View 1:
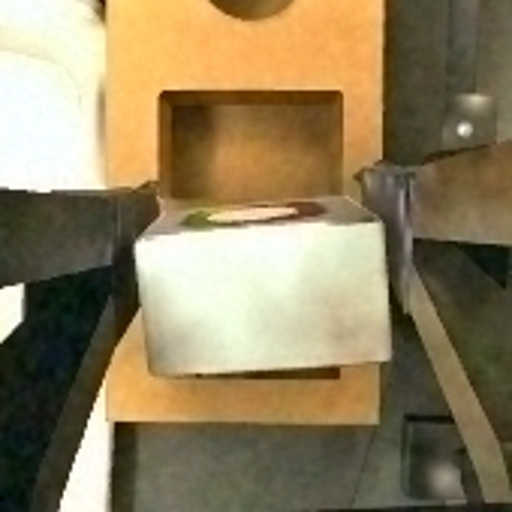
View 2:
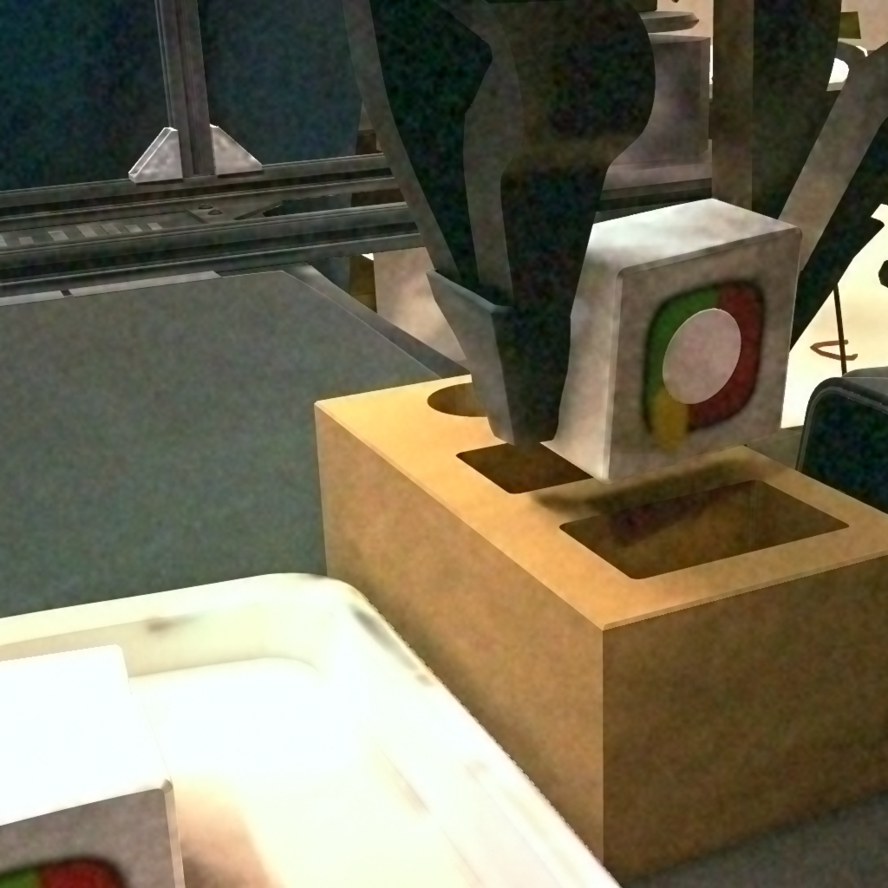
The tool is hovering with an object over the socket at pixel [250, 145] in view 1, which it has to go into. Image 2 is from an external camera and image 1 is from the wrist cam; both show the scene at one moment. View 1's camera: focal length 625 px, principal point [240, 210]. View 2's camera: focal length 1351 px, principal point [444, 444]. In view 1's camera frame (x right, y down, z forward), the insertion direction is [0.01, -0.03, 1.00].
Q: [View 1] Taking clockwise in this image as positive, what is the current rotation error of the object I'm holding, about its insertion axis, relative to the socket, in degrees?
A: -5.5°
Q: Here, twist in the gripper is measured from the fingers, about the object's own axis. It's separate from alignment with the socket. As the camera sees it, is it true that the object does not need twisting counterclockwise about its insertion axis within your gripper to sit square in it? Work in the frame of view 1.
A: Yes
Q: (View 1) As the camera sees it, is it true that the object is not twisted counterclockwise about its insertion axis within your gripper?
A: No
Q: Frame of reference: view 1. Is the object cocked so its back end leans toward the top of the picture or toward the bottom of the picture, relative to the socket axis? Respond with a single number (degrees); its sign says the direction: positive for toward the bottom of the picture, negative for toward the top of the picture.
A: 5.7
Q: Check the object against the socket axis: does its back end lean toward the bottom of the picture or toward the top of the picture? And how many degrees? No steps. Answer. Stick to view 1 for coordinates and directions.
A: down, 5.7°
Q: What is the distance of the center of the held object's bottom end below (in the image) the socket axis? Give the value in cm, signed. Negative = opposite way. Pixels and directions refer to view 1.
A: 2.27
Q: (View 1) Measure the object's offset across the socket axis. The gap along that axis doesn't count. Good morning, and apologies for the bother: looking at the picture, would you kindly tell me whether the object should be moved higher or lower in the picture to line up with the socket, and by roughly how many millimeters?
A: Higher, by 22.7 mm
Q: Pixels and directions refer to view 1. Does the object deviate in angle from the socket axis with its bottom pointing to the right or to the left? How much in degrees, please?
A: right, 0.7°
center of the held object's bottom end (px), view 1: [259, 253]
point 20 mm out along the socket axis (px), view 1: [250, 137]
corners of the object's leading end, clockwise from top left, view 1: [162, 210], [348, 194], [355, 296], [173, 311]
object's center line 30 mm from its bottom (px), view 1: [260, 291]
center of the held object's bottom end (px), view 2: [655, 438]
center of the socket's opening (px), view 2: [578, 453]
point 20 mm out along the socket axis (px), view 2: [577, 349]
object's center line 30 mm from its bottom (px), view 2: [666, 267]
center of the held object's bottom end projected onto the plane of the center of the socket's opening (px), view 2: [655, 490]
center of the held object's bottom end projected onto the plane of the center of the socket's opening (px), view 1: [258, 249]
